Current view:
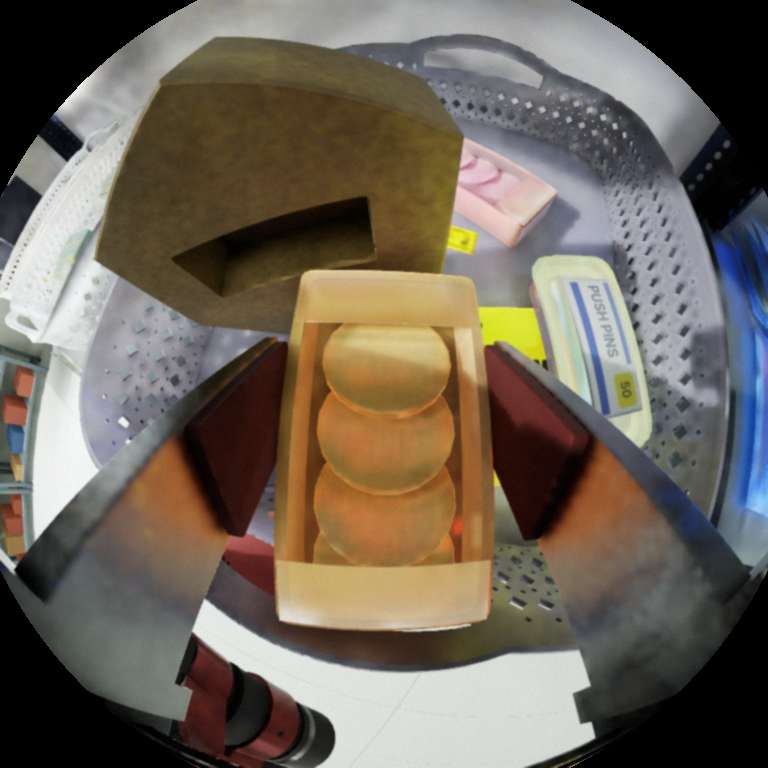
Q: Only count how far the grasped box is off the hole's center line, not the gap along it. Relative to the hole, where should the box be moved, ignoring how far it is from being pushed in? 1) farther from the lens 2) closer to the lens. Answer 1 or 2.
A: 2
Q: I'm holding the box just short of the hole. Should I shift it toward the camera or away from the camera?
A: I should shift it toward the camera.
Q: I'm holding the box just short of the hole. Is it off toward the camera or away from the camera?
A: It's off away from the camera.
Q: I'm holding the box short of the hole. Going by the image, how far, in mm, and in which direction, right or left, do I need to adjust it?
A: 31 mm, left
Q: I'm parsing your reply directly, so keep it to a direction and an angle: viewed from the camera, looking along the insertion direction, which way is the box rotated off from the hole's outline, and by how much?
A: clockwise 8°
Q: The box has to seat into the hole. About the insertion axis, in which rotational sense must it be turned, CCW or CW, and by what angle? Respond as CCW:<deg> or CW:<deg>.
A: CCW:8
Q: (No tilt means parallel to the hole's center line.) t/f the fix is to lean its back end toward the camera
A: false
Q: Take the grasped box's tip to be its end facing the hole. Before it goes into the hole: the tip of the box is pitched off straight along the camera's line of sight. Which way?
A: Away from the lens
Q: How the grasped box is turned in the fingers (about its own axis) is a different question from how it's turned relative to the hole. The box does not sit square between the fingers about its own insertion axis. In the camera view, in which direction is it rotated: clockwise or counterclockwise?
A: Clockwise
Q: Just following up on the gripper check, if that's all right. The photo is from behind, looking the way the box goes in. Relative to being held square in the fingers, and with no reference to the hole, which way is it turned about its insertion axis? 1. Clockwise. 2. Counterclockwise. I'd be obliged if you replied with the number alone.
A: 1
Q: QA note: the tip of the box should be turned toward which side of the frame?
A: Left
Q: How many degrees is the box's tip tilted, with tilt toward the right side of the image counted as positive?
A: 9°
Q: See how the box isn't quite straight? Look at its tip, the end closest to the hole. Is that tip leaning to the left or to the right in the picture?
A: Right
